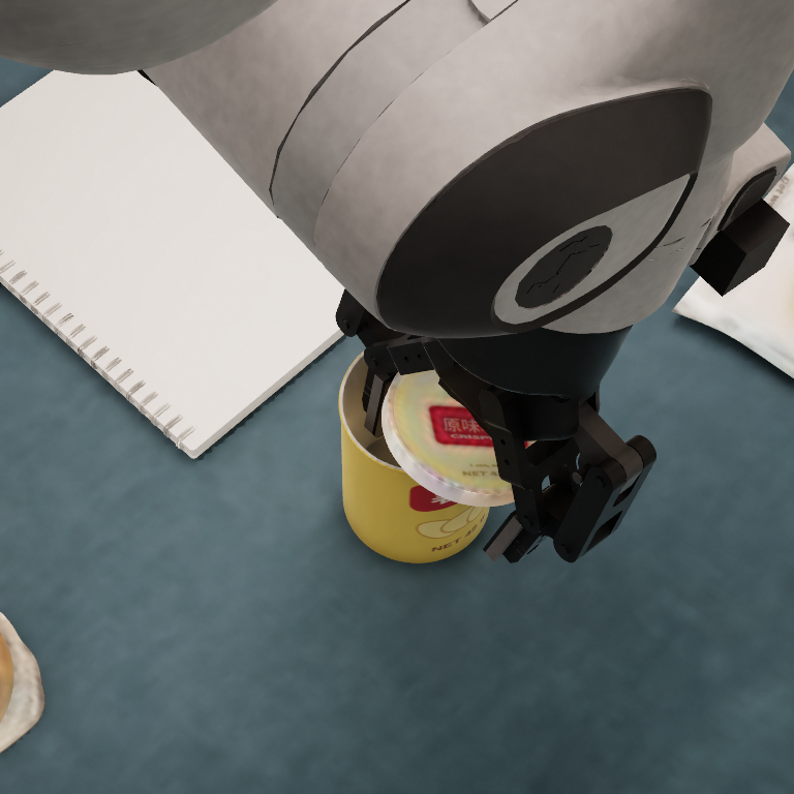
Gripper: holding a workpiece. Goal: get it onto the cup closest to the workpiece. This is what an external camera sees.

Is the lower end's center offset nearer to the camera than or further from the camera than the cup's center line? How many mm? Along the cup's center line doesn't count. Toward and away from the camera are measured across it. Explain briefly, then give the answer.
Lower end at (467, 431), cup at (421, 400)
Gap along the axis ≈ 13.2 mm
Pushed straight on, it lands at (466, 447)
Its miss has a component of 44.0 px nearer to the camera
Scale that way ≈ 2.15 px/mm
Offset = 44.0 / 2.15 = 20.5 mm
Final answer: 20.5 mm nearer

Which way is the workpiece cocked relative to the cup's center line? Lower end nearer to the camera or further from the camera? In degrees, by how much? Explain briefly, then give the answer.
Lower end at (467, 431)
10 mm back along its center line: (475, 417)
If it were straight, that would be at (468, 419)
The difference has a component of 3.1 px further from the camera
At about 2.22 px/mm, that's 3.1 / 2.22 = 1.4 mm
Its upper end leans asin(1.4 / 10) = 8° that way, so its lower end points nearer to the camera
Final answer: 8° nearer

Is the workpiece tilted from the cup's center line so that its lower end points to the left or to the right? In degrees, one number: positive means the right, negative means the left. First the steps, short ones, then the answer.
Lower end at (467, 431)
10 mm back along its center line: (475, 417)
If it were straight, that would be at (468, 419)
The difference has a component of 6.4 px to the right
At about 2.56 px/mm, that's 6.4 / 2.56 = 2.5 mm
Its upper end leans asin(2.5 / 10) = 14° that way, so its lower end points to the left
Final answer: -14

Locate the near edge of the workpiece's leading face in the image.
(466, 505)

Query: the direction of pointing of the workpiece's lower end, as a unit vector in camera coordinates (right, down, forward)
[-0.27, 0.59, 0.76]
